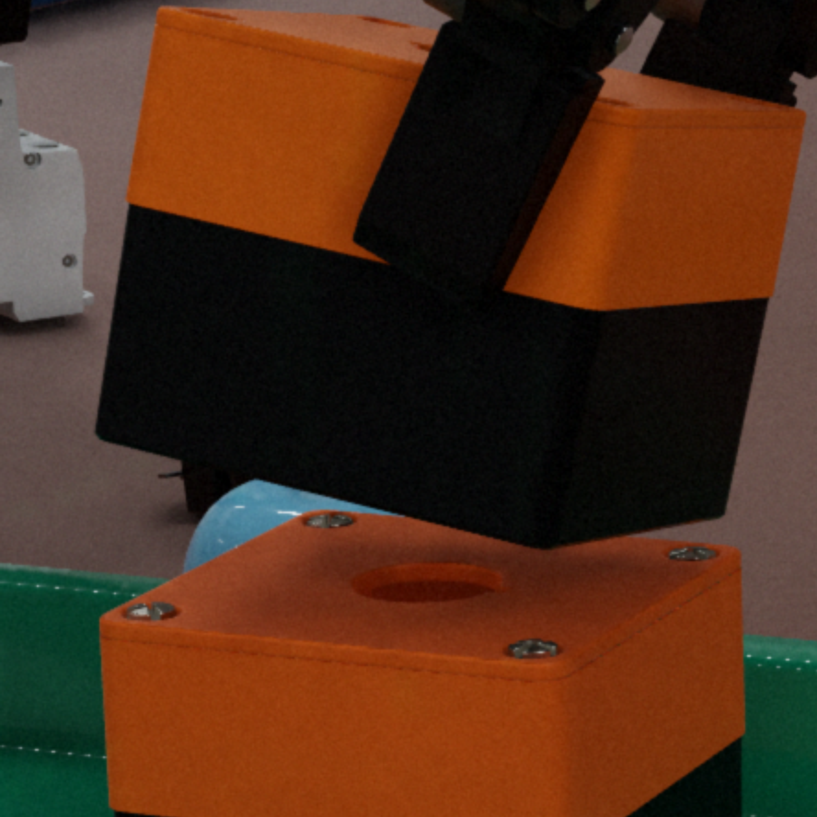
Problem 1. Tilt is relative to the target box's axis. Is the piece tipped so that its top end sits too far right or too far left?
right
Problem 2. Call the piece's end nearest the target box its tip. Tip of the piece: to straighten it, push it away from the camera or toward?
Away
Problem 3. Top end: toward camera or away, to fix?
toward
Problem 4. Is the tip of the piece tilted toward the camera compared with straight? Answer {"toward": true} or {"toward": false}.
{"toward": true}
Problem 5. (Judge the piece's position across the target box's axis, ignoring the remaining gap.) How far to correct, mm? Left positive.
-0.9 mm
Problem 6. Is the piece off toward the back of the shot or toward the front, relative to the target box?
Toward the front
